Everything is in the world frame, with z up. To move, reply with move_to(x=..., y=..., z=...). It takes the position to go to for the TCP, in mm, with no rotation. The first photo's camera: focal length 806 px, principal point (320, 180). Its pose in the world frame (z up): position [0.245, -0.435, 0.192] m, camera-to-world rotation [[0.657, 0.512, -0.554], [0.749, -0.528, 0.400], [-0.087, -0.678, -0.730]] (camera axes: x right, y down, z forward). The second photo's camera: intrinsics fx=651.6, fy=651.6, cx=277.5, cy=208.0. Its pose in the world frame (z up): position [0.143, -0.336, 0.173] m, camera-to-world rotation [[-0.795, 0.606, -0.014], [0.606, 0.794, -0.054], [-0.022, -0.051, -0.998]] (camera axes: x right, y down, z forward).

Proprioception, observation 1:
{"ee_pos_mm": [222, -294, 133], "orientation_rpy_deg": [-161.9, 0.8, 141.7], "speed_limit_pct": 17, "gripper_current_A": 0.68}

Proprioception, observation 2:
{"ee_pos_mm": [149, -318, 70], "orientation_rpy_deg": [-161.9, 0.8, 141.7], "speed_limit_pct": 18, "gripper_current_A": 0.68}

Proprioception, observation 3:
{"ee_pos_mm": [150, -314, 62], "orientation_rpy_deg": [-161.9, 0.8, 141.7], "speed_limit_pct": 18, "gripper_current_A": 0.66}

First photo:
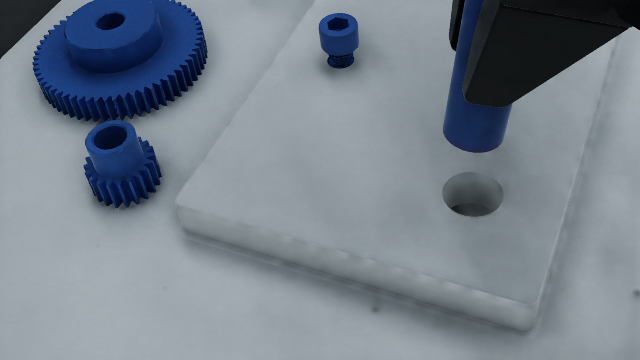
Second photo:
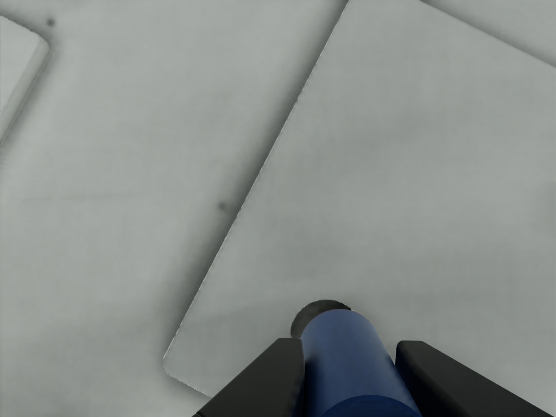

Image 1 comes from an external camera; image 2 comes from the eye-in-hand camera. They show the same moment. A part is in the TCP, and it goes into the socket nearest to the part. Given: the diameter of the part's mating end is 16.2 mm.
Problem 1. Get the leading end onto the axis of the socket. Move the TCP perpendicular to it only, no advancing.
move_to(x=152, y=-314, z=62)
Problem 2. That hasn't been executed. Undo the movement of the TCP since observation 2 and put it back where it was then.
move_to(x=149, y=-318, z=70)
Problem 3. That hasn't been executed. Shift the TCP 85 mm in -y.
move_to(x=150, y=-399, z=62)
